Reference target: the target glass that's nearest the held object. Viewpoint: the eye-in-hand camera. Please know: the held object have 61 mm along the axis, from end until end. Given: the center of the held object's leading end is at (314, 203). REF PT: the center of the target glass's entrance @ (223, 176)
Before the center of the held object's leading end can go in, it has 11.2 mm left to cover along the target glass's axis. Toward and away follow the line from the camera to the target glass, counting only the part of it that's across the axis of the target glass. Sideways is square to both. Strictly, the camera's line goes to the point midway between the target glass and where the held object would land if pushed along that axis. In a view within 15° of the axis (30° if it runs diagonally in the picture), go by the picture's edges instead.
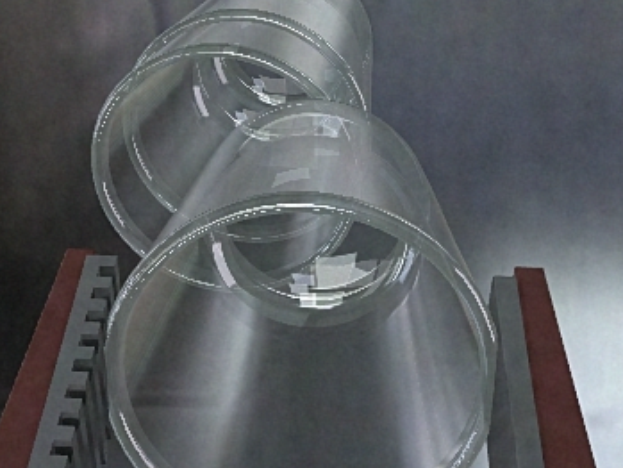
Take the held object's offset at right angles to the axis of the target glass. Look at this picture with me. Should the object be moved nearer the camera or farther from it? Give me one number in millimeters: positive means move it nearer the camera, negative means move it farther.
-8.3 mm

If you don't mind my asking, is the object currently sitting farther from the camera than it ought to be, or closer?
closer

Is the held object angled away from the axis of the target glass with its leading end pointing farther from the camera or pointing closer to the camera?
farther

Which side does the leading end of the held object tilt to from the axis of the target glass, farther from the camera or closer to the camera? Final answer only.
farther

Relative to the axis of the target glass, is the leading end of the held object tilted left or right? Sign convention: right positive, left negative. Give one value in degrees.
-4
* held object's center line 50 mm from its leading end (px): (302, 346)
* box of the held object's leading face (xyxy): [202, 96, 427, 303]
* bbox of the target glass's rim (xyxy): [100, 58, 349, 285]
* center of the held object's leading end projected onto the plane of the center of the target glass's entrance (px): (323, 175)
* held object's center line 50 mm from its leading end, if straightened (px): (262, 371)
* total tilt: 8°
